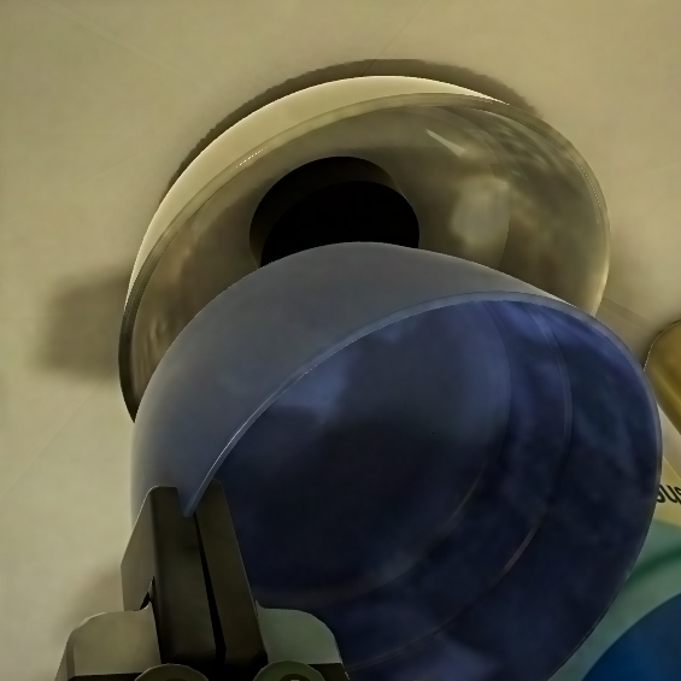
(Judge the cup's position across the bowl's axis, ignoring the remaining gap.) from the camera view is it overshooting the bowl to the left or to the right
to the left
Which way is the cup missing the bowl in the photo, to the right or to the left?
It's missing it to the left.
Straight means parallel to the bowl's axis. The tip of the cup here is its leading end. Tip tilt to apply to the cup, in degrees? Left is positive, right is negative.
-12°
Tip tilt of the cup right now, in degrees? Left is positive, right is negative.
+12°
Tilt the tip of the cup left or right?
Right
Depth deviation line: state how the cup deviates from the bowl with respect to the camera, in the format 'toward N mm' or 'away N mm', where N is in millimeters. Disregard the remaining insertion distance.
toward 16.1 mm
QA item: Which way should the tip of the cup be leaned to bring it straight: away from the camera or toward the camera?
The tip should be leaned 14° toward the camera.
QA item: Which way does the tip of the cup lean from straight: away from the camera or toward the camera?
The tip leans 14° away from the camera.
